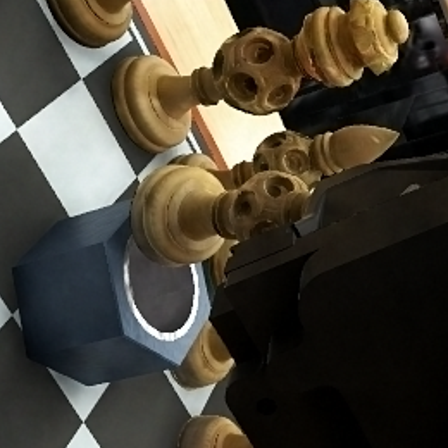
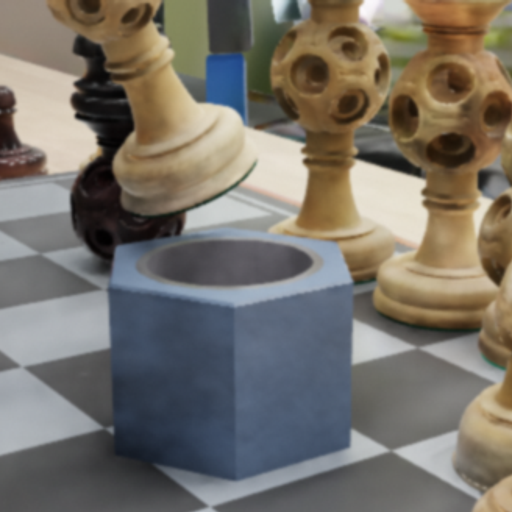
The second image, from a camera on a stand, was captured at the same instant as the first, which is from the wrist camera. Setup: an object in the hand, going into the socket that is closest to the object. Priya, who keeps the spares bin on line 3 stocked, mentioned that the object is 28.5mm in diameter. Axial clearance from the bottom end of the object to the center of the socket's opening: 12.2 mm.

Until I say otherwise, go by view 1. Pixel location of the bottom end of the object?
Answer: (172,215)
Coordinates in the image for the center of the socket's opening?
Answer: (162,279)
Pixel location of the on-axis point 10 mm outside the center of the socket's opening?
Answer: (191,272)
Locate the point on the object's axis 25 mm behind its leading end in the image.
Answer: (230,213)
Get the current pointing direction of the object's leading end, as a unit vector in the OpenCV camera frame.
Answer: [-0.74, 0.08, 0.66]
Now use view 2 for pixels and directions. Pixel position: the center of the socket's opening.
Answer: (229,261)
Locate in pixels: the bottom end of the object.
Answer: (191,179)
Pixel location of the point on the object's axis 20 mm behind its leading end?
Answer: (152,88)
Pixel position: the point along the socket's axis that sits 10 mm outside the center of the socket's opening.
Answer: (228,209)
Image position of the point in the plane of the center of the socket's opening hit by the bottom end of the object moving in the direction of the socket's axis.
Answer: (192,239)
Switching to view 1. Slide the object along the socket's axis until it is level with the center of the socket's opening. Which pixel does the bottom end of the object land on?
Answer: (137,225)
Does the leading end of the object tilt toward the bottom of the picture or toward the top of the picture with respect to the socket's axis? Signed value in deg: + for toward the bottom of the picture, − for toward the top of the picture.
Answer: -9
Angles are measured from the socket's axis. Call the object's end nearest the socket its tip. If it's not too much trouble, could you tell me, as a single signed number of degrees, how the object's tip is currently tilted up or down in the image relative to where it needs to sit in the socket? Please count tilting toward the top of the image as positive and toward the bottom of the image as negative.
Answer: +9°
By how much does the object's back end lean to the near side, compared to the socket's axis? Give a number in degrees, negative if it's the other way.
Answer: 21
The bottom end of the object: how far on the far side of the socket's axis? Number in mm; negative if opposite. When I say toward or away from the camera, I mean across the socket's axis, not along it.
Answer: -5.4
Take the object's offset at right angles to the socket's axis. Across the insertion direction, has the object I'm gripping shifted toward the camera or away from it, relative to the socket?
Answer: It has shifted toward the camera.
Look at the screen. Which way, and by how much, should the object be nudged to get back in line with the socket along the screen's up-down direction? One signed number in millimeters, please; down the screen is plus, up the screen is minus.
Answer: +16.7 mm
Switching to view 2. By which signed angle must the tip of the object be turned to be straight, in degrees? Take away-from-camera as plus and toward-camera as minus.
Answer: -12°
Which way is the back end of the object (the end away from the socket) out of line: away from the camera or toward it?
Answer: Toward it
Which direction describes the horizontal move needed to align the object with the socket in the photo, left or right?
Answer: Right
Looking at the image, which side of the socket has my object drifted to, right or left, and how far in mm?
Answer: Left, 7.1 mm
